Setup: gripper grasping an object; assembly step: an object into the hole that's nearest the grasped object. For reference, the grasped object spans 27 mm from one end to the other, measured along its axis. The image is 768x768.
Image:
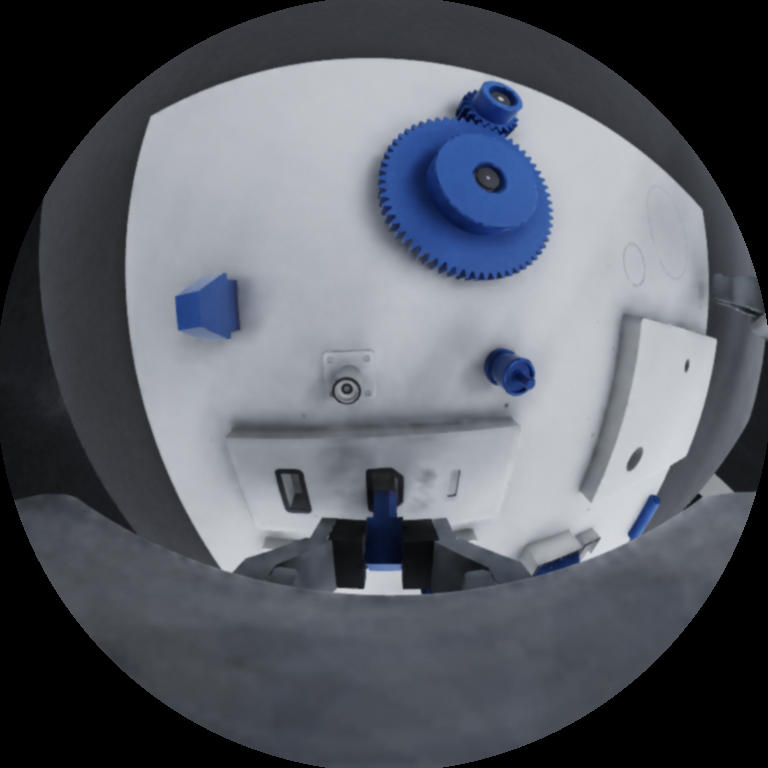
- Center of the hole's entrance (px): (385, 491)
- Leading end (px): (386, 498)
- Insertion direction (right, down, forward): [-0.07, -0.31, 0.95]
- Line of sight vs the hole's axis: 41.0°
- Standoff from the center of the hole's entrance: 4 mm
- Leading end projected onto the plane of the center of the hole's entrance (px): (385, 491)

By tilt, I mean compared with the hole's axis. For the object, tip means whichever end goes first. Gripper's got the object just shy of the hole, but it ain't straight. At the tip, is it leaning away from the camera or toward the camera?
Toward

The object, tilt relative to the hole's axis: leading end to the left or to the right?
Right
